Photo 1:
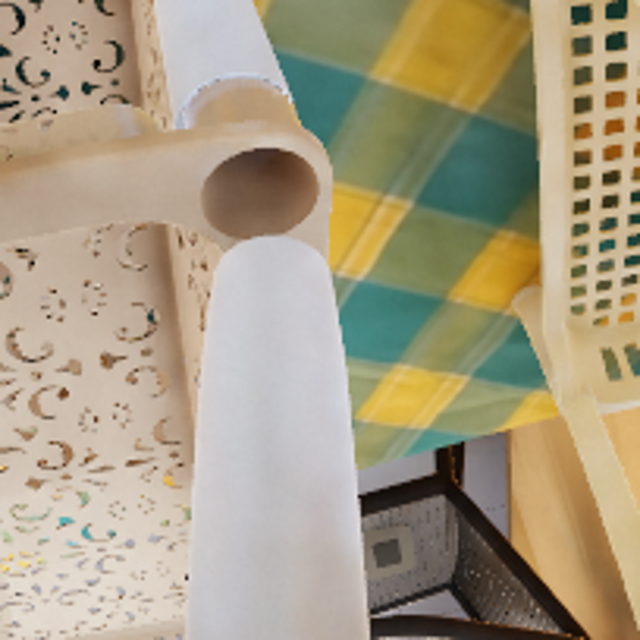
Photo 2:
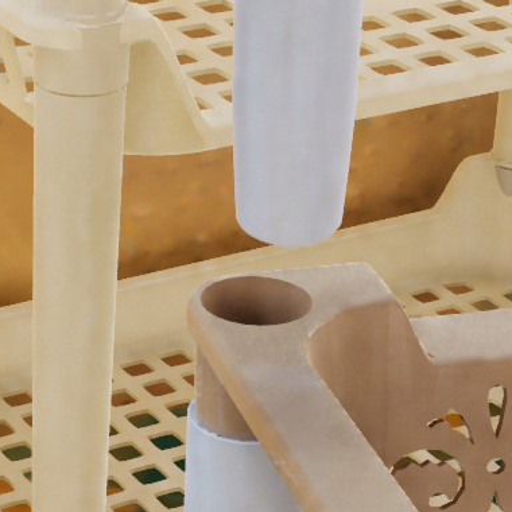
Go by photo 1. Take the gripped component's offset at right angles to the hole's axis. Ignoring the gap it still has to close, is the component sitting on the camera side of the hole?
No
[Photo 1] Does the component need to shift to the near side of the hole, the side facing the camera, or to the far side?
near
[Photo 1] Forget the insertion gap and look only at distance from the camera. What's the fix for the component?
Move it toward the camera.
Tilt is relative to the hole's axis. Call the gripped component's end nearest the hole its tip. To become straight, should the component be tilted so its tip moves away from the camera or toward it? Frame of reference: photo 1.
It should be tilted so its tip moves toward the camera.
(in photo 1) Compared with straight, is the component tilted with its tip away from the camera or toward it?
It's tilted with its tip away from the camera.
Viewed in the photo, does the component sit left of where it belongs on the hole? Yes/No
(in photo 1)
Yes
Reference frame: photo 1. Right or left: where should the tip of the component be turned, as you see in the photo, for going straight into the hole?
left
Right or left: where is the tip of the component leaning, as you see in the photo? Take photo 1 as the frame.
right
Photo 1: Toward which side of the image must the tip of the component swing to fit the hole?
Left
